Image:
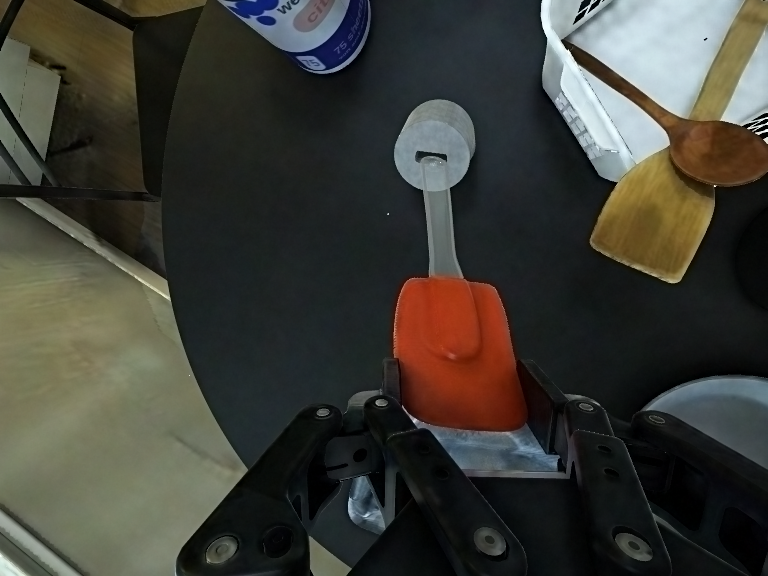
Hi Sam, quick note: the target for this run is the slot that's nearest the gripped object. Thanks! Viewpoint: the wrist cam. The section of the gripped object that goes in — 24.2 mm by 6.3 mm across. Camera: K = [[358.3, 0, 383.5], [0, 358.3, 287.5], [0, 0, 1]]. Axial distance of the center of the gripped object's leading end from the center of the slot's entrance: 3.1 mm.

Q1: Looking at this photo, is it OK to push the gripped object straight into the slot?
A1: No. Tilt the gripped object's tail end 11° left and 8° away from the camera, pivoting on its leading end. Twist it 3° counterclockwise, as seen from its tail end. Move the gripped object 2.4 mm away from the camera. Then slide it straight in.
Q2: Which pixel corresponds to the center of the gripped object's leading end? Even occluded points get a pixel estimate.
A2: [432, 158]
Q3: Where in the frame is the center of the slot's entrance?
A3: [430, 158]
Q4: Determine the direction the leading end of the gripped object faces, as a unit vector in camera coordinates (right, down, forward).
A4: [0.04, -0.69, 0.73]
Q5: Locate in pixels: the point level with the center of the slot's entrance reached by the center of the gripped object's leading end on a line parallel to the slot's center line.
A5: [432, 156]
